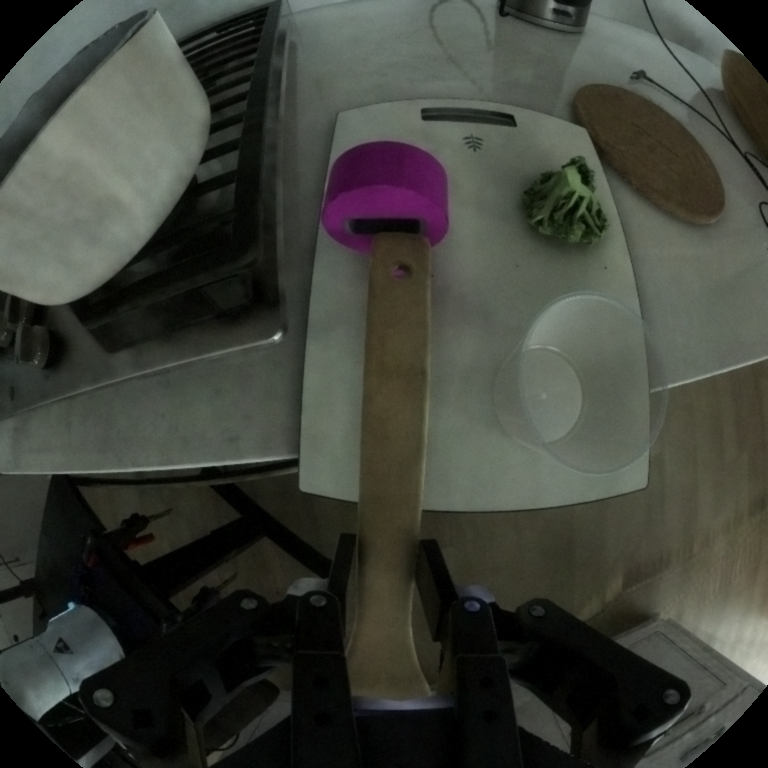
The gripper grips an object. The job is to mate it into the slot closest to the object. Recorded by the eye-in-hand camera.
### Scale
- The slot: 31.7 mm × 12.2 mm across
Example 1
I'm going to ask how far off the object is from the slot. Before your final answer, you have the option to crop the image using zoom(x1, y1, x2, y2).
zoom(230, 140, 560, 470)
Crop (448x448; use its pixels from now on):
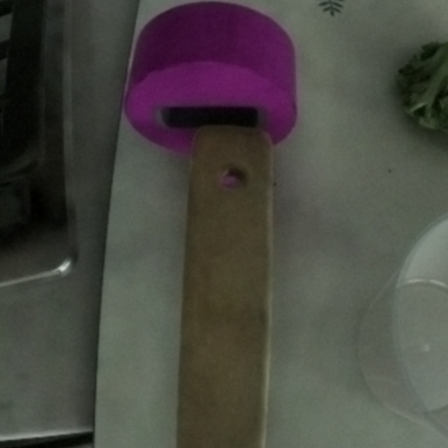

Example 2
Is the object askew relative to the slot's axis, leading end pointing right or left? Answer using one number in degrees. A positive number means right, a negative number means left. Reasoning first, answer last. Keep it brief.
Leading end at (233, 128)
50 mm back along its center line: (227, 273)
If it were straight, that would be at (224, 273)
The difference has a component of 3.1 px right
At about 3.4 px/mm, that's 3.1 / 3.4 = 0.9 mm
Its rear end leans asin(0.9 / 50) = 1° that way, so its leading end points left
Answer: -1

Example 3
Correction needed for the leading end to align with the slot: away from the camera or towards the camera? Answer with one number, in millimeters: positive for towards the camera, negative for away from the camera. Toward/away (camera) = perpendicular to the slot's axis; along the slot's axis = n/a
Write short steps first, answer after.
Leading end at (233, 128), slot at (209, 117)
Gap along the axis ≈ 1.6 mm
Pushed straight in, it lands at (233, 124)
Its miss has a component of 5.5 px away from the camera
Scale that way ≈ 1.63 px/mm
Offset = 5.5 / 1.63 = 3.4 mm
Answer: 3.4

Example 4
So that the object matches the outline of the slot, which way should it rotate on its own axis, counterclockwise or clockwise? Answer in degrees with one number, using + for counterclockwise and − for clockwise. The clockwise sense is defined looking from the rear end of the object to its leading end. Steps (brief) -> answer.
Across its leading end, its midline runs from (200, 126) to (266, 131)
Matched to the slot, that would run from (200, 128) to (266, 129)
So it's rolled about 7° clockwise
Answer: 7
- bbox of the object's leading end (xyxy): [200, 122, 266, 135]
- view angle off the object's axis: 57°
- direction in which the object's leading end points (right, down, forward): [0.05, -0.99, 0.13]
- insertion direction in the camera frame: [0.07, -0.99, 0.12]
